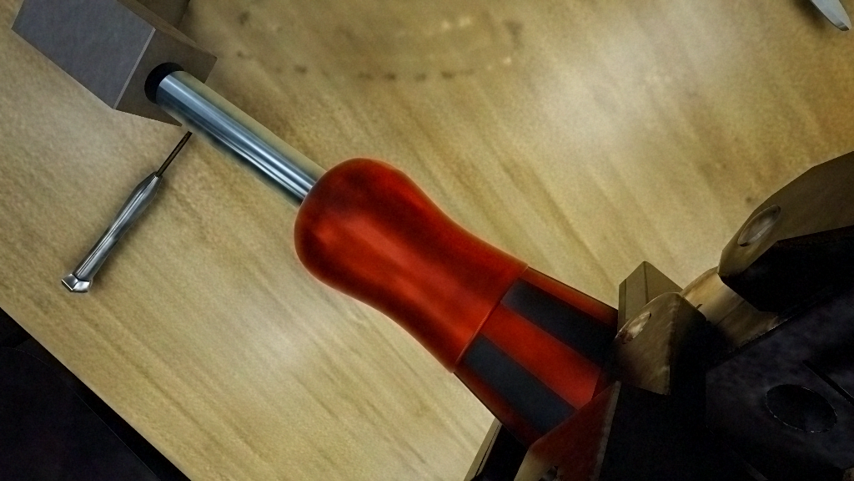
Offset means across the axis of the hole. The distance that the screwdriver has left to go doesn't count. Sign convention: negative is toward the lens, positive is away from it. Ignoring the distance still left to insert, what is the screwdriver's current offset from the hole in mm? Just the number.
-2

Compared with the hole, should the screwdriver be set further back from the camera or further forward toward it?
Further back

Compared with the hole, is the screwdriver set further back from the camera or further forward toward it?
Further forward
